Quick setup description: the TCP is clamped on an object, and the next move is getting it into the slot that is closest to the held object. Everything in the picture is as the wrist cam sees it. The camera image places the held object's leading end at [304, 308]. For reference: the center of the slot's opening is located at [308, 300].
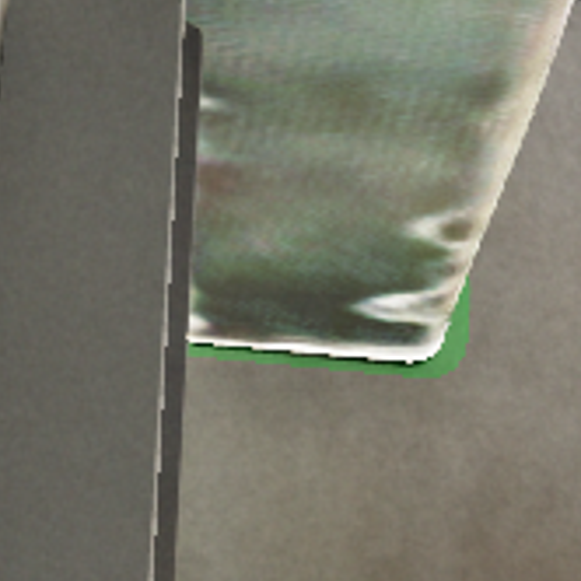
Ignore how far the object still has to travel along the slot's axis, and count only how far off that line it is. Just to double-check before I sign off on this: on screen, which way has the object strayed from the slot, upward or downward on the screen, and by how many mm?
Downward, 6.9 mm

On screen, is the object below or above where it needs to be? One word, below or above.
below

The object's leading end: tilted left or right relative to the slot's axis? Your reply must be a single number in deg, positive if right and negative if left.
-1
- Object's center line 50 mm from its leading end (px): [332, 105]
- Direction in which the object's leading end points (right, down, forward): [-0.02, 0.29, 0.96]

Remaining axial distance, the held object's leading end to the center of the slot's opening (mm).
Unclear from nearly end-on: about 21 to 45 mm. A side view would help.
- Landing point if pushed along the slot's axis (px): [298, 378]
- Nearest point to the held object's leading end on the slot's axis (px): [316, 221]
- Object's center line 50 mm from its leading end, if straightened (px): [323, 104]
